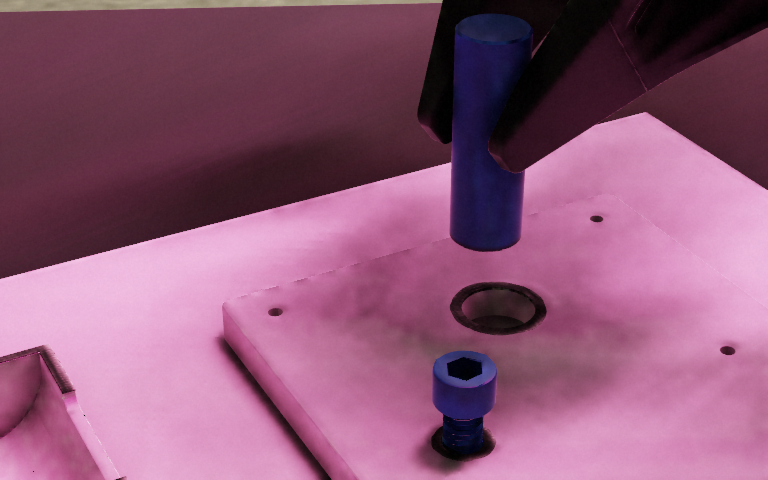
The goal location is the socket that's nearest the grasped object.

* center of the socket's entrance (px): (498, 307)
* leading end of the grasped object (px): (485, 234)
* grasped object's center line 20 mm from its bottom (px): (488, 154)
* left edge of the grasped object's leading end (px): (449, 233)
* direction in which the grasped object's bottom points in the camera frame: [0.00, 0.86, 0.51]
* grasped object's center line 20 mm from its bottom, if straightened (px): (488, 155)
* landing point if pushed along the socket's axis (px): (482, 313)

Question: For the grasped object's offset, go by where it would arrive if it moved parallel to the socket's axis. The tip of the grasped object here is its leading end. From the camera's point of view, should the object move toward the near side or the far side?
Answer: Toward the far side.

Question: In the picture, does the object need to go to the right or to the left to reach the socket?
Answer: It needs to go to the right.

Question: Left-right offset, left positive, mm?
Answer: 3.7 mm

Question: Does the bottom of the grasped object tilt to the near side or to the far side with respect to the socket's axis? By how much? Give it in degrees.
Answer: 1 deg to the near side
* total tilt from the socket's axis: 1 deg
